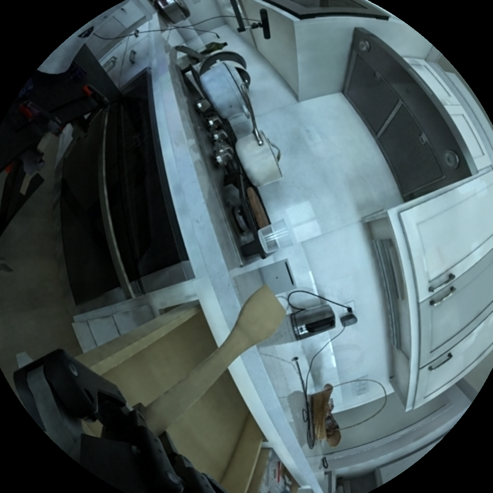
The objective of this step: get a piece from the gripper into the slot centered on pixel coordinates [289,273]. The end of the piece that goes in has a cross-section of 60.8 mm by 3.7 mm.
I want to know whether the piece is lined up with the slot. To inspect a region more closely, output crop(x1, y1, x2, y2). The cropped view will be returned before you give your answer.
crop(170, 230, 340, 400)
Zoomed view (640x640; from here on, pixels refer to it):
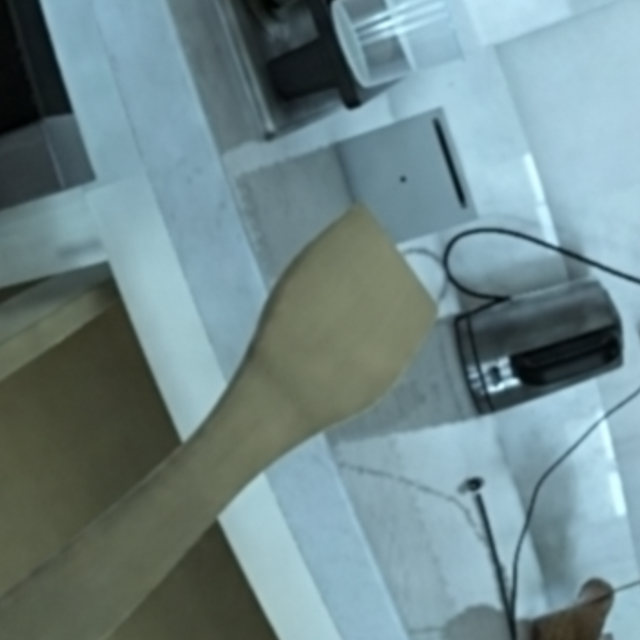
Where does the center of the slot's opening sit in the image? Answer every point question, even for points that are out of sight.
(450, 163)
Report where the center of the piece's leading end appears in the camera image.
(400, 255)
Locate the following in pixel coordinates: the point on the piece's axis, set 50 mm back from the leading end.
(350, 315)
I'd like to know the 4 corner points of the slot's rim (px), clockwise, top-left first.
(434, 125), (439, 123), (465, 201), (460, 203)
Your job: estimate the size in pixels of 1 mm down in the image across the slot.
1.3
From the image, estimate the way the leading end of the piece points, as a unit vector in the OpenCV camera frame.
[0.49, -0.22, 0.84]
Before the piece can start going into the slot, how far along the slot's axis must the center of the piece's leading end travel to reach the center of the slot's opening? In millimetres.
Hard to tell from nearly end-on: probably 201 to 255 mm. A side view would settle it.
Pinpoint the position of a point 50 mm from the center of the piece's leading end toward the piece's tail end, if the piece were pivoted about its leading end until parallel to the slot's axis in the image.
(384, 287)
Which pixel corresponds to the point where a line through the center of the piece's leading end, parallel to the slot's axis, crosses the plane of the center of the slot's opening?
(437, 184)
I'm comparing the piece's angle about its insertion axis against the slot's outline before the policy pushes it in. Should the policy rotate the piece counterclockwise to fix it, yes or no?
No.
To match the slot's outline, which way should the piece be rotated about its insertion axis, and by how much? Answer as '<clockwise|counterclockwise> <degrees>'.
clockwise 16
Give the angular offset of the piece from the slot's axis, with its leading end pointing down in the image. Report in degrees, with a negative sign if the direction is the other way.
-15
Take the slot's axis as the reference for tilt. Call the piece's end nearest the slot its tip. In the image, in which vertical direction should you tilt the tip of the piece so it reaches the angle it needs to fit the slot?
Down
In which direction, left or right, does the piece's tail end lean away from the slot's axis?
left
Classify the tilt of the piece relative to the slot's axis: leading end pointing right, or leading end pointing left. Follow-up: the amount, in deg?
right, 15°
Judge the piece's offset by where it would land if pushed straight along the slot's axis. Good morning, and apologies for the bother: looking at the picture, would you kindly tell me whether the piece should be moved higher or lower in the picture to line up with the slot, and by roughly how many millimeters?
Higher, by 15.9 mm
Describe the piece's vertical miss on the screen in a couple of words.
Too far down
